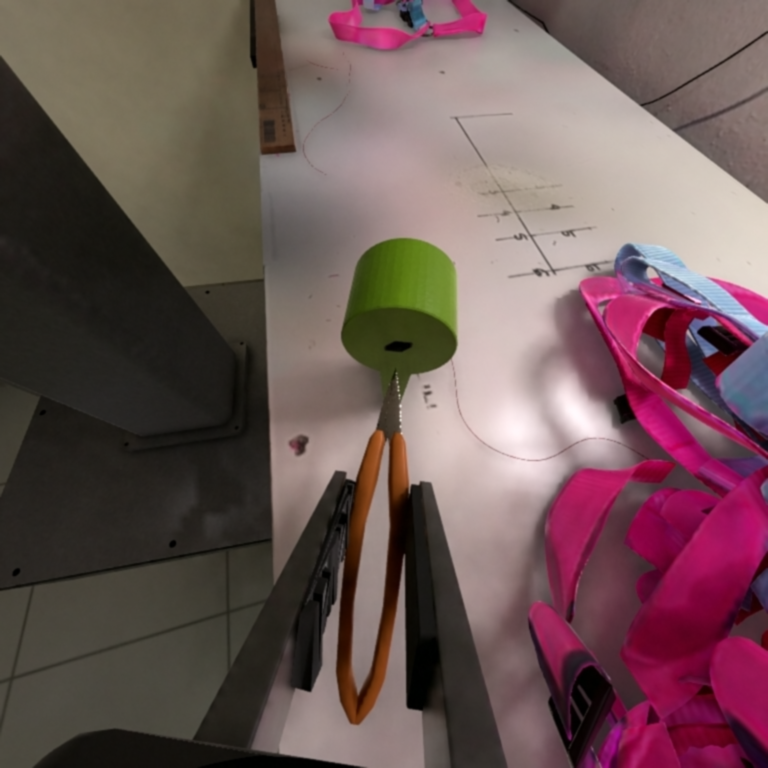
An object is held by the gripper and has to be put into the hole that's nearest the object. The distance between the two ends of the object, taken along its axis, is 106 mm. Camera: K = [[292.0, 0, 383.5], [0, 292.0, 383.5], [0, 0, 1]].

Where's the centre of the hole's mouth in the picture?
x=398, y=346
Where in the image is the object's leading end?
x=395, y=367
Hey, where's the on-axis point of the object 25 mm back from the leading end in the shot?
x=388, y=428
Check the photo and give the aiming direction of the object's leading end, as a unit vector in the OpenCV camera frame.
[0.12, -0.93, 0.35]
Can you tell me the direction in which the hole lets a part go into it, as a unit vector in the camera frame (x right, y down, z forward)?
[0.11, -0.88, 0.45]
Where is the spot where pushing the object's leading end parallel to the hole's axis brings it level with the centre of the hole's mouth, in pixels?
x=396, y=357
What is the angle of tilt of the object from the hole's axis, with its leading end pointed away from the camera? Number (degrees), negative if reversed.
-6
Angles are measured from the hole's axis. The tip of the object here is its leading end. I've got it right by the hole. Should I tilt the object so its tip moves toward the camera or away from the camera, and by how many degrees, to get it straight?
Tip away from the camera, 6°
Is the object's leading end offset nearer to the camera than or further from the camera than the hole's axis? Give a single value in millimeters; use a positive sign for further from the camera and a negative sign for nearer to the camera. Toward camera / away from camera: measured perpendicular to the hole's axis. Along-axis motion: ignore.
8
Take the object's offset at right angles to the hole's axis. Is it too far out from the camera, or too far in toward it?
Too far out from the camera, 8 mm.
